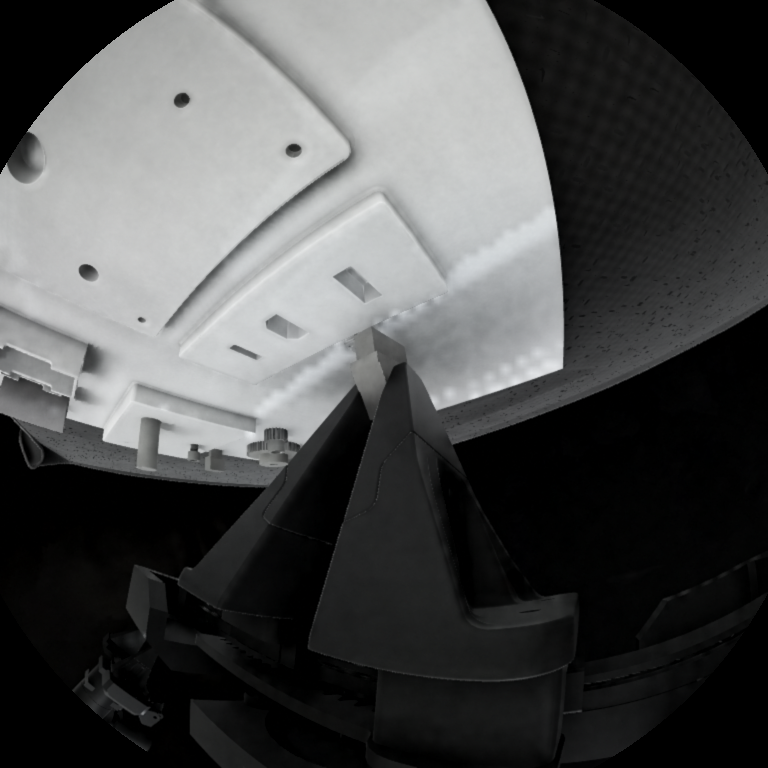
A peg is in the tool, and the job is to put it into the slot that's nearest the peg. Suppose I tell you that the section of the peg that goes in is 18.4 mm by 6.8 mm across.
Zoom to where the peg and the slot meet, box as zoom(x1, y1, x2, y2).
zoom(250, 230, 420, 400)
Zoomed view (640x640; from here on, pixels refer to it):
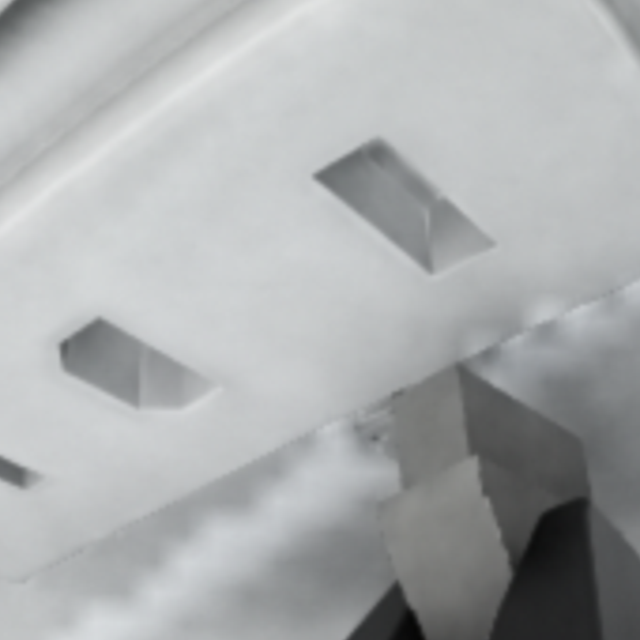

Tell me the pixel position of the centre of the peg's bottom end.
(491, 419)

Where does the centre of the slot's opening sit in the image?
(408, 212)

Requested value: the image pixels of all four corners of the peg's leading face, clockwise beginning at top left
(390, 398), (456, 362), (581, 439), (521, 467)

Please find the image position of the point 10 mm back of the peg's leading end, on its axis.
(507, 524)

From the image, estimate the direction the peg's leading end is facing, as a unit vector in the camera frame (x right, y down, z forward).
[-0.14, -0.92, 0.38]

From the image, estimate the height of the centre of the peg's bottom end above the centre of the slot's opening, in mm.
21.7

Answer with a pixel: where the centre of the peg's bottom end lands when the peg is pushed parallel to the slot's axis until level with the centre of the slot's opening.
(462, 229)

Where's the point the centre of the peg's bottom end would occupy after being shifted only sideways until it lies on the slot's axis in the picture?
(431, 405)

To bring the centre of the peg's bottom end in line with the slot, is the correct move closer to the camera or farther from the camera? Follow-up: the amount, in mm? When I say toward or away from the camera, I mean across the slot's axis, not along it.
3.5 mm closer

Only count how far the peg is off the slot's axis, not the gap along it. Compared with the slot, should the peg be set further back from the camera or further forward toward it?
Further forward

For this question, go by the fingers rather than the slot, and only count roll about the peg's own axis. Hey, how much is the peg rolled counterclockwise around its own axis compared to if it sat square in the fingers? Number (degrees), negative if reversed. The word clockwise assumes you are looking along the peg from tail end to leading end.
2

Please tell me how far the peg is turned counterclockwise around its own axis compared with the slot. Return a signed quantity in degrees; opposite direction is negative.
5

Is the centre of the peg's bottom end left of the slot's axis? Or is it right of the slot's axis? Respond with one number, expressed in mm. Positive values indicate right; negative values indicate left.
4.8

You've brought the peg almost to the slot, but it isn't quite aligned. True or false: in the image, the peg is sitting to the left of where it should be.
False

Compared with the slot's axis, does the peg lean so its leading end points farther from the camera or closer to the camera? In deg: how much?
1 degree closer

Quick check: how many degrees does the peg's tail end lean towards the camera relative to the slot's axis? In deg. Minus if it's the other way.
-1
